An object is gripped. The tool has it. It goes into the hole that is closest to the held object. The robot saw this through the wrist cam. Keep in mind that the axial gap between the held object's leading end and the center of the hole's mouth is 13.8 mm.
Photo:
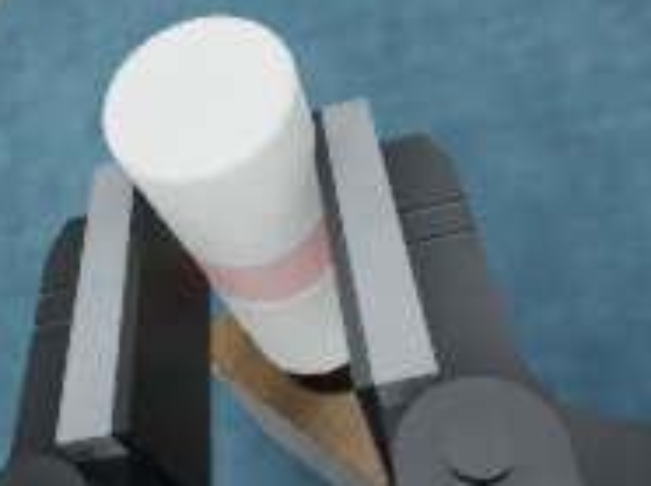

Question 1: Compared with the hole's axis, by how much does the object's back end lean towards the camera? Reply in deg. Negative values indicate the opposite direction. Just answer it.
+4.6
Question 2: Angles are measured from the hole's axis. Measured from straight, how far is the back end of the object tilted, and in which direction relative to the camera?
4.6°, toward the camera
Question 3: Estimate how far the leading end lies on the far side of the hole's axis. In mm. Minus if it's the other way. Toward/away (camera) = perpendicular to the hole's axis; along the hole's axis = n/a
-2.7
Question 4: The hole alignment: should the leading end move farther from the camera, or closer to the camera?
Farther
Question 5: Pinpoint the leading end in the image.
[313, 318]
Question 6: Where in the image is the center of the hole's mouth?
[334, 333]
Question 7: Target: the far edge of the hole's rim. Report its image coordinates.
[311, 284]
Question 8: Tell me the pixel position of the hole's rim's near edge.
[359, 388]
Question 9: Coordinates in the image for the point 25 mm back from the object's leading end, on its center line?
[278, 252]
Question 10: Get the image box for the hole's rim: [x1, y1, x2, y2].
[272, 278, 398, 394]
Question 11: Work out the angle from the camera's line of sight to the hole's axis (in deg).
26.8
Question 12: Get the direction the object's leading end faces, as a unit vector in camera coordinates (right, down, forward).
[0.25, 0.42, 0.87]
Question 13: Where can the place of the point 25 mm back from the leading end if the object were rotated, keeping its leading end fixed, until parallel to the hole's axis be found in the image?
[275, 240]
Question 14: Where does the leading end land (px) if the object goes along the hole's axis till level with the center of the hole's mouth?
[328, 351]
